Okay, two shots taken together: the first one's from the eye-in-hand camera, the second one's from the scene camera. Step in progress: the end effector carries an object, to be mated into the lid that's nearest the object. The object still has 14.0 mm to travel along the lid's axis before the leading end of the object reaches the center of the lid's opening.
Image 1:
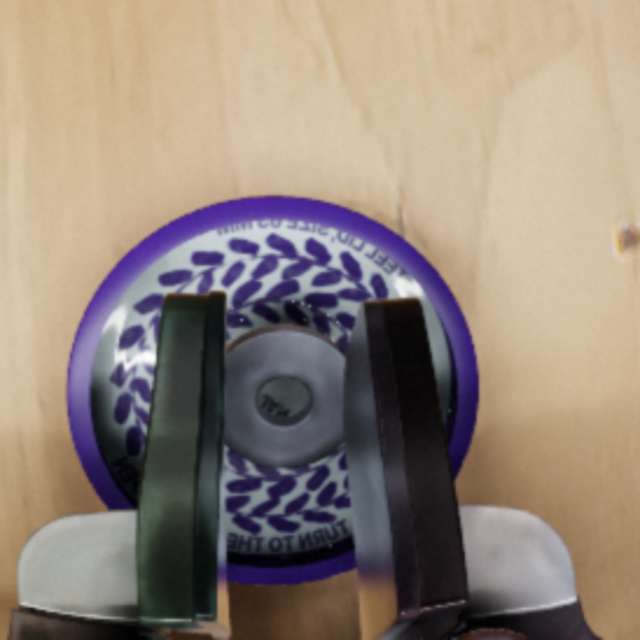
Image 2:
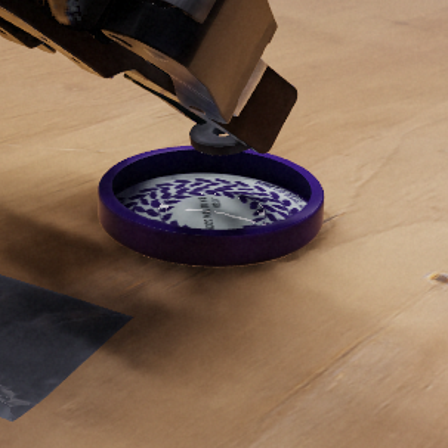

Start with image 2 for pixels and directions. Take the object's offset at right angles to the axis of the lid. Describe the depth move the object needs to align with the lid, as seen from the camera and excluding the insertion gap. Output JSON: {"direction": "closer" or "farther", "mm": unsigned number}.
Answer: {"direction": "closer", "mm": 3.5}
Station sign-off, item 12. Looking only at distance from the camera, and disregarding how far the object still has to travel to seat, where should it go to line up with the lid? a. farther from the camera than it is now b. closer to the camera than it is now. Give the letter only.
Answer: b
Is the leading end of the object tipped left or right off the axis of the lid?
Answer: right
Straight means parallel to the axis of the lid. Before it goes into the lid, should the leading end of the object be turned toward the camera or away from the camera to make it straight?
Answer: toward
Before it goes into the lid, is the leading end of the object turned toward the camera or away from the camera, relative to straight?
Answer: away
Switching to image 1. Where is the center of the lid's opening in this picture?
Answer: (277, 403)
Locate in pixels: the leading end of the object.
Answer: (283, 394)
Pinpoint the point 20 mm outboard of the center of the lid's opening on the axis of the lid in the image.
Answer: (290, 437)
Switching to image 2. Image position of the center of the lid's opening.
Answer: (213, 187)
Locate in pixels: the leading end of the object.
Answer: (225, 139)
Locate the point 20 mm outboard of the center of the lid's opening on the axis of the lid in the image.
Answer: (215, 123)
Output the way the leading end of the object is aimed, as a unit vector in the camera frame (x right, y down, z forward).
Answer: [0.01, 0.83, 0.55]
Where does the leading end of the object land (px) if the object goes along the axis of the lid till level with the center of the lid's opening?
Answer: (223, 182)
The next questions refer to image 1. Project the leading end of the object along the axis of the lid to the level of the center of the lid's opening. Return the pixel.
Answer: (274, 375)
